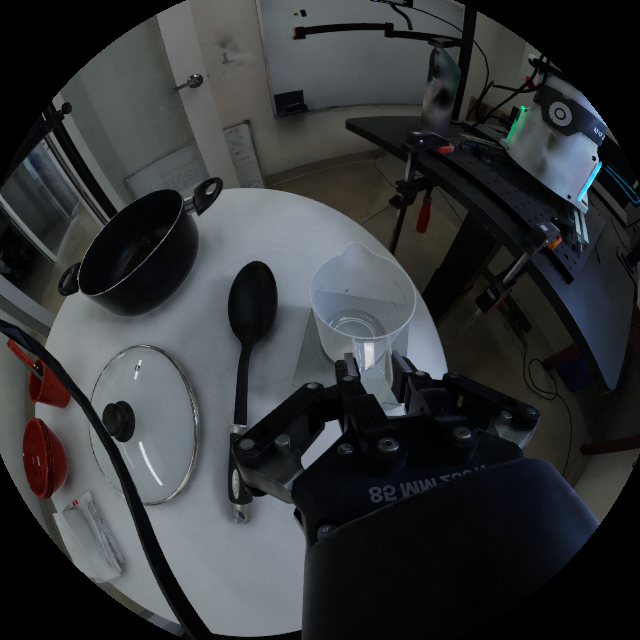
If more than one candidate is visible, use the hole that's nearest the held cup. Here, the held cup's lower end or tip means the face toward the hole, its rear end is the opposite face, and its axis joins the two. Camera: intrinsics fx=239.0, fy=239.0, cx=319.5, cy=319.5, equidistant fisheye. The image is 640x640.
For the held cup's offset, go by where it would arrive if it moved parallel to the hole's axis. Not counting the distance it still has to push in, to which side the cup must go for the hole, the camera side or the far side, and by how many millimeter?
To the far side, 3.7 mm.
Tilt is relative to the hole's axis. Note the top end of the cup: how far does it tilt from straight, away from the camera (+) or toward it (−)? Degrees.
5°
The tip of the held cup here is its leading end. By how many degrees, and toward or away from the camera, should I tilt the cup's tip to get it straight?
5 degrees, away from the camera.
